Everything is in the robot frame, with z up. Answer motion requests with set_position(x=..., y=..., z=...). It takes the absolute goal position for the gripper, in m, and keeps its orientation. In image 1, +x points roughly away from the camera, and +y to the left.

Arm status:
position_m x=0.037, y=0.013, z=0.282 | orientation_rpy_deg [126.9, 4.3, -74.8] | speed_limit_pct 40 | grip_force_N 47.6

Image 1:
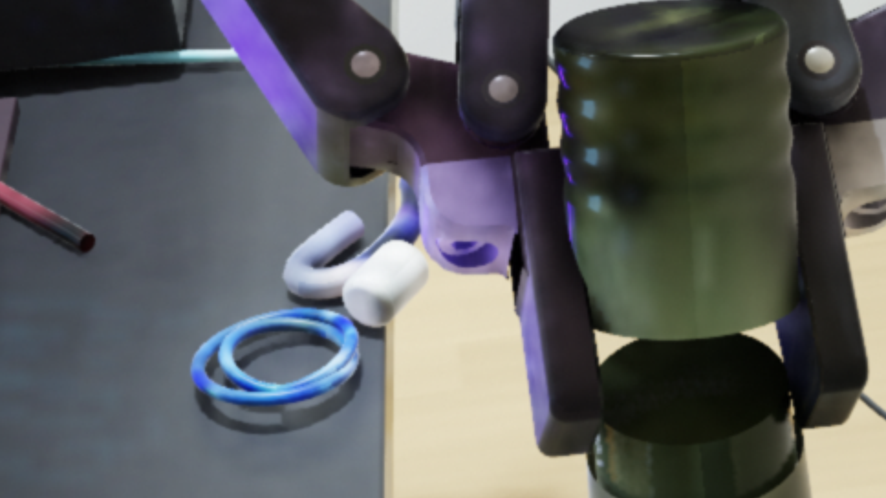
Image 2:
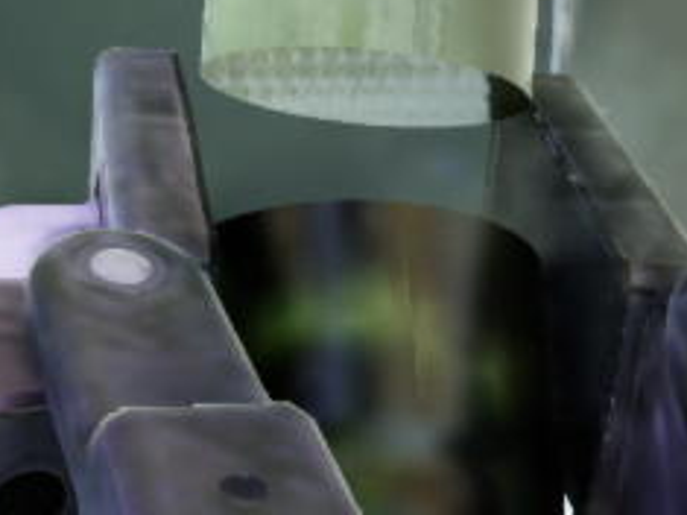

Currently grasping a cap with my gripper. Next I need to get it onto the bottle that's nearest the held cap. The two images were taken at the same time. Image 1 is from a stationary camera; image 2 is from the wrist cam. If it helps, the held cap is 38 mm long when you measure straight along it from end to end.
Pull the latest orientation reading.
[126.9, 4.3, -74.8]
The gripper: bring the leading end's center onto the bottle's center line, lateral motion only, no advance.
set_position(x=0.039, y=0.014, z=0.282)
